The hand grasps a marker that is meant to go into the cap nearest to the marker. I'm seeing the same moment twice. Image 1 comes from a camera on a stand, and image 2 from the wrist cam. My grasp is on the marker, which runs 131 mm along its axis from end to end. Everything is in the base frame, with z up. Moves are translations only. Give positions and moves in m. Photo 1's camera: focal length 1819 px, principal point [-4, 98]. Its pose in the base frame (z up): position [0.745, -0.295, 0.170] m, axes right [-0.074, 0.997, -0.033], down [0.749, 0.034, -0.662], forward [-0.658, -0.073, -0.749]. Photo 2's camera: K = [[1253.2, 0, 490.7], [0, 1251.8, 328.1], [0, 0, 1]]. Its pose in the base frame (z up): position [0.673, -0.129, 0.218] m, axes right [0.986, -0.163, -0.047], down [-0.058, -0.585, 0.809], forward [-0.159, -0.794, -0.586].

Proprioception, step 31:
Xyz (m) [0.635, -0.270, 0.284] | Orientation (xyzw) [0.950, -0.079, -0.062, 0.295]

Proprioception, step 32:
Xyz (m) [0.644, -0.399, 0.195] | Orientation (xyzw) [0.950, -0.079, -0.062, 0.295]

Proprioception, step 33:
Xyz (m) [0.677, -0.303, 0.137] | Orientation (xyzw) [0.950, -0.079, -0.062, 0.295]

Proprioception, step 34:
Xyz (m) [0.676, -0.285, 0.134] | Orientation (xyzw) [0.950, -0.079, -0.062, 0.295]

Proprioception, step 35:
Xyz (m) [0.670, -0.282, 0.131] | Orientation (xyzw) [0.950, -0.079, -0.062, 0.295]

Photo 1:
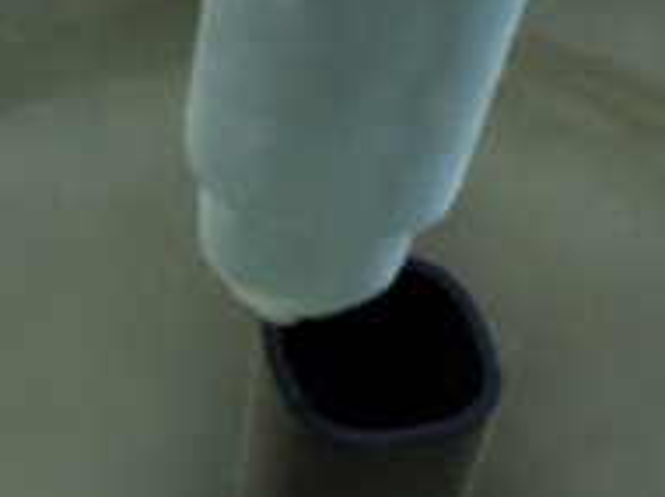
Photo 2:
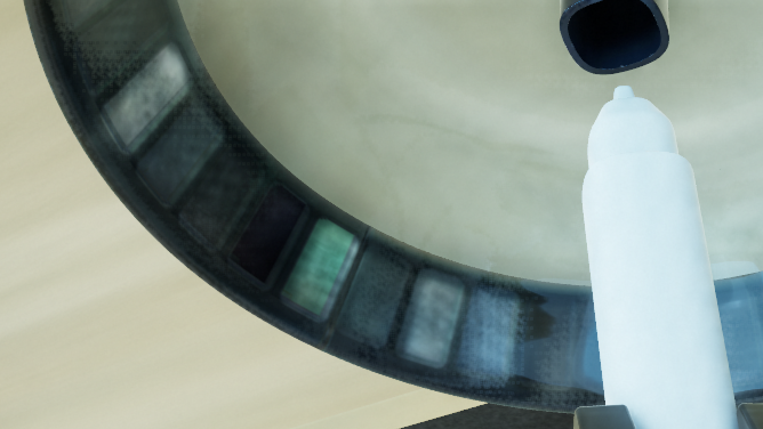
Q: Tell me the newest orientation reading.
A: [0.950, -0.079, -0.062, 0.295]
